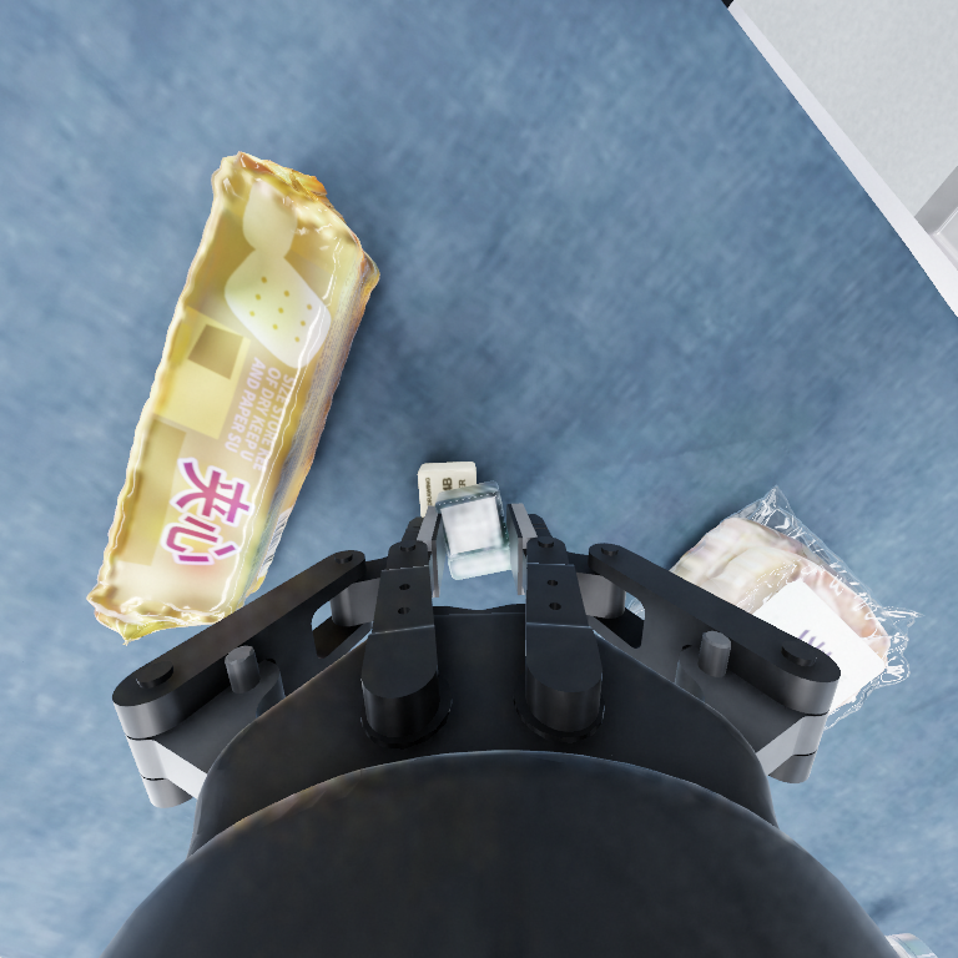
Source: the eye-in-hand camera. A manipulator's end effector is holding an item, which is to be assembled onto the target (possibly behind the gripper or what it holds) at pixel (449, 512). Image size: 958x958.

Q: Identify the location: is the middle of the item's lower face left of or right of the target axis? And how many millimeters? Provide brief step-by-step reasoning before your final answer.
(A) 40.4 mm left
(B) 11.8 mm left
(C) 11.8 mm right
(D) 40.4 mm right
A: Leading end at (475, 522), target at (449, 512)
Gap along the axis ≈ 2.7 mm
Pushed straight on, it lands at (475, 520)
Its miss has a component of 26.0 px right
Scale that way ≈ 2.2 px/mm
Offset = 26.0 / 2.2 = 11.8 mm
Answer: C
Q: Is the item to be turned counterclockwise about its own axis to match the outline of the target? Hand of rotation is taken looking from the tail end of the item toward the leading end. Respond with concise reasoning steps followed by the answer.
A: Across its leading end, its midline runs from (445, 528) to (504, 516)
Matched to the target, that would run from (445, 523) to (505, 521)
So it's rolled about 10° counterclockwise
Answer: No
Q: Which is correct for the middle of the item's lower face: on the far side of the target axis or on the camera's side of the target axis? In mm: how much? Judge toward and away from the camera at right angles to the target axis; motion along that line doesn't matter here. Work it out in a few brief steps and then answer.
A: Leading end at (475, 522), target at (449, 512)
Gap along the axis ≈ 2.7 mm
Pushed straight on, it lands at (475, 520)
Its miss has a component of 7.0 px away from the camera
Scale that way ≈ 2.06 px/mm
Offset = 7.0 / 2.06 = 3.4 mm
Answer: Far side, 3.4 mm
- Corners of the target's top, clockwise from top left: (417, 471), (475, 469), (478, 550), (424, 553)
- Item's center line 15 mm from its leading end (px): (475, 536)
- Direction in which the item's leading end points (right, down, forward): [-0.02, -0.27, 0.96]
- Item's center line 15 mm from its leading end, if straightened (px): (476, 536)
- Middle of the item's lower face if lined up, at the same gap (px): (448, 514)
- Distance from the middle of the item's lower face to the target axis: 12.3 mm
